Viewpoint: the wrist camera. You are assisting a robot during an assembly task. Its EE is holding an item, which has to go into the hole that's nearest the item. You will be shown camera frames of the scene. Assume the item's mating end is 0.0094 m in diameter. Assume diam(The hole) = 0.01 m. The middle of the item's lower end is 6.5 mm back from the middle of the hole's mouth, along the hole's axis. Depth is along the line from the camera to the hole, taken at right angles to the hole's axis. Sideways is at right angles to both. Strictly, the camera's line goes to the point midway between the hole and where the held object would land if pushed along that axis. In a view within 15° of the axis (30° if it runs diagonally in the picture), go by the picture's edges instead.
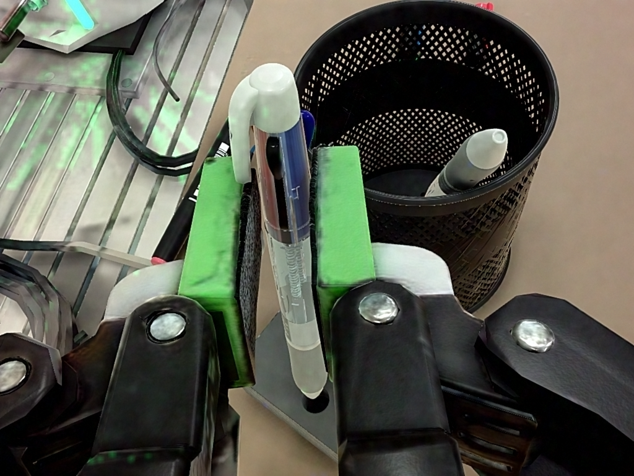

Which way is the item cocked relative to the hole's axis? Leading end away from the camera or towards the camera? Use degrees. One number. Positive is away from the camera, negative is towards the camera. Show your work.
If it were straight, the item would be seen about 17° from end-on
It's seen about 19° from end-on
Its rear end leans 19 - 17 = 2° away from the camera, so its leading end points towards the camera
Answer: -2
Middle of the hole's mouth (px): [315, 398]
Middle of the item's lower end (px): [312, 394]
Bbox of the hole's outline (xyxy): [301, 384, 329, 413]
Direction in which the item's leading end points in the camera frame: [0.04, 0.54, 0.84]
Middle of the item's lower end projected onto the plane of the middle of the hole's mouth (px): [315, 399]
